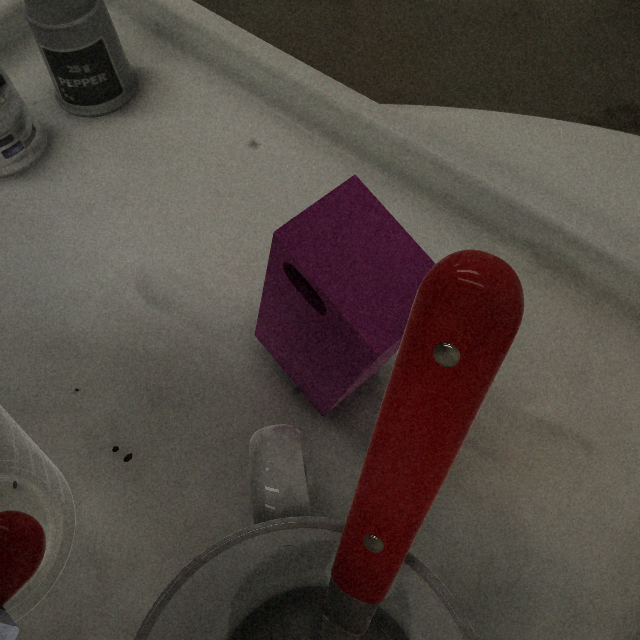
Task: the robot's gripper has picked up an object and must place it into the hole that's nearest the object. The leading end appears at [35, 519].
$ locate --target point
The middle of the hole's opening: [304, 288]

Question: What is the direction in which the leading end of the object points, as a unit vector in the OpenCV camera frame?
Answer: [0.64, -0.68, 0.37]

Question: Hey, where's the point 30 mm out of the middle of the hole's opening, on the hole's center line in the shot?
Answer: [220, 352]

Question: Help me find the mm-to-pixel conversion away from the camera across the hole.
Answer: 1.1

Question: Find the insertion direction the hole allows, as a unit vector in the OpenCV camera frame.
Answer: [0.75, -0.59, 0.30]

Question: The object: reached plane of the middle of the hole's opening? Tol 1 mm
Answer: no

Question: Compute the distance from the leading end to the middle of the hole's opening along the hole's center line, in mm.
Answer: 89.9

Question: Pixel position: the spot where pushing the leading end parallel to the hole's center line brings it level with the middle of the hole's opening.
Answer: [317, 303]

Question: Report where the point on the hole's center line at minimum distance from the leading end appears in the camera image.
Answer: [22, 500]

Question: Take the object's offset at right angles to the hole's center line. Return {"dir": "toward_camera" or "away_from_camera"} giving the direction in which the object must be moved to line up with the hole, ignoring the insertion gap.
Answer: {"dir": "away_from_camera"}

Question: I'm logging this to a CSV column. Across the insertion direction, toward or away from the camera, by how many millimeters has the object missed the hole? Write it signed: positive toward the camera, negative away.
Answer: 1.4

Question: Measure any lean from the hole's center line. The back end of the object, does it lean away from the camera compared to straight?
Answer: No

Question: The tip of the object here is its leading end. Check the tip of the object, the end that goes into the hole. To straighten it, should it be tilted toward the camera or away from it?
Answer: Toward the camera
